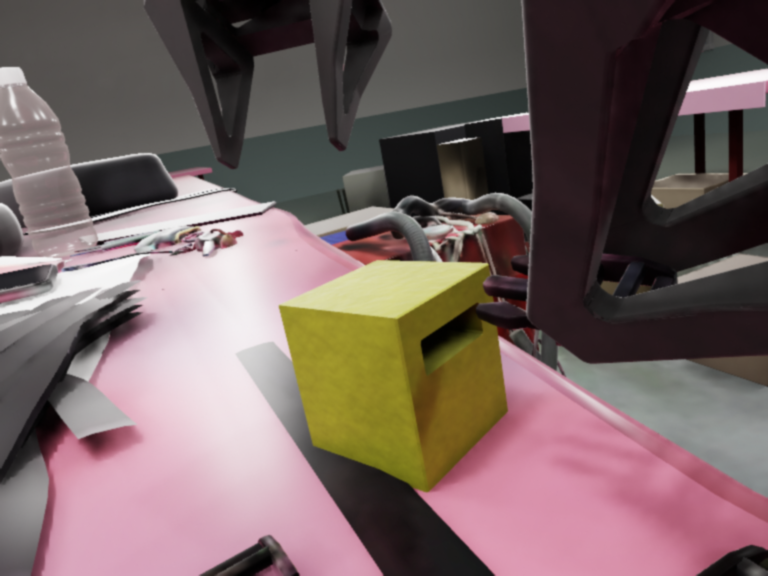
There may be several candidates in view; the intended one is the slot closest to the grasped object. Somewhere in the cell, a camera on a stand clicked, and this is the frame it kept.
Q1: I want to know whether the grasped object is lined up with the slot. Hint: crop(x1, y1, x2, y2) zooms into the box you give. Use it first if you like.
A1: crop(300, 130, 620, 450)
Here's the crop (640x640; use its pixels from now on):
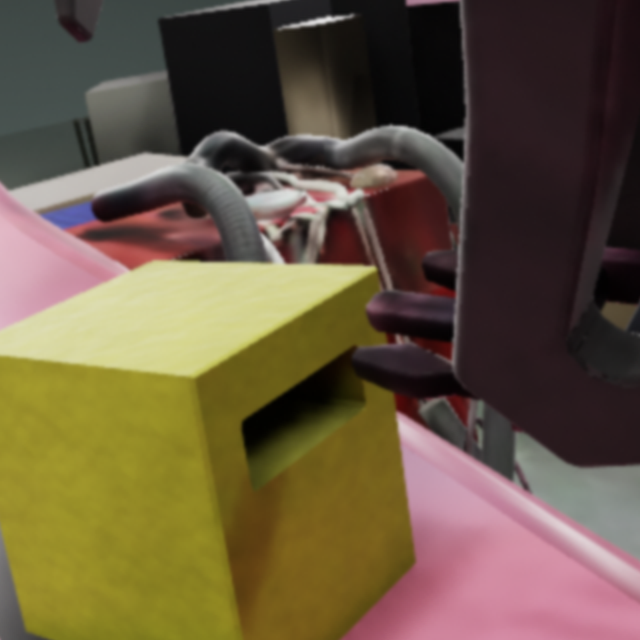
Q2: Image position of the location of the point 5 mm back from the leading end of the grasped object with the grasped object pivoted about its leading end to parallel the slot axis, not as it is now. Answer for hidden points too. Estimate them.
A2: [414, 311]
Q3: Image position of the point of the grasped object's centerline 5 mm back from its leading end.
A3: [414, 315]
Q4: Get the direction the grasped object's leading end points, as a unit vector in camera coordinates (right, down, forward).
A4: [-0.75, -0.12, 0.65]
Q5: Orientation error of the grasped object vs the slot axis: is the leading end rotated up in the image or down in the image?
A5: Up
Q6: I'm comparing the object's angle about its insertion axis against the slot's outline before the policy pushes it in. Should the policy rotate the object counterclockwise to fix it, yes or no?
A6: No.
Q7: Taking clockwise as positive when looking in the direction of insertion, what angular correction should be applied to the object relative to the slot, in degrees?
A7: 20.5°
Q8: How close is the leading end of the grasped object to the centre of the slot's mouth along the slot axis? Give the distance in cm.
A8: 0.97 cm
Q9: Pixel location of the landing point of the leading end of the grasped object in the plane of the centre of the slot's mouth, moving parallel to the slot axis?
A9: [300, 305]
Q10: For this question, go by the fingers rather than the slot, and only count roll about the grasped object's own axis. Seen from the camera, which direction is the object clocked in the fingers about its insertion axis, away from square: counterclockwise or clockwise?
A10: counterclockwise
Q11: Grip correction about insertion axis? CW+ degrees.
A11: +1.8°
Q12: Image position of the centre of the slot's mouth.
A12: [308, 414]
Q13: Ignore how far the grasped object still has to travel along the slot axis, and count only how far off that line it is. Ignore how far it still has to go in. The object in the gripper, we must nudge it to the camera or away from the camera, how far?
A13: Away from the camera, 3.6 mm.
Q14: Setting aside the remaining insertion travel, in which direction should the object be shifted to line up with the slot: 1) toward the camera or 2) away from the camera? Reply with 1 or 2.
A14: 2
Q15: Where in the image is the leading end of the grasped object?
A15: [374, 309]
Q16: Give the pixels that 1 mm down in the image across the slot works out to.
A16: 8.5
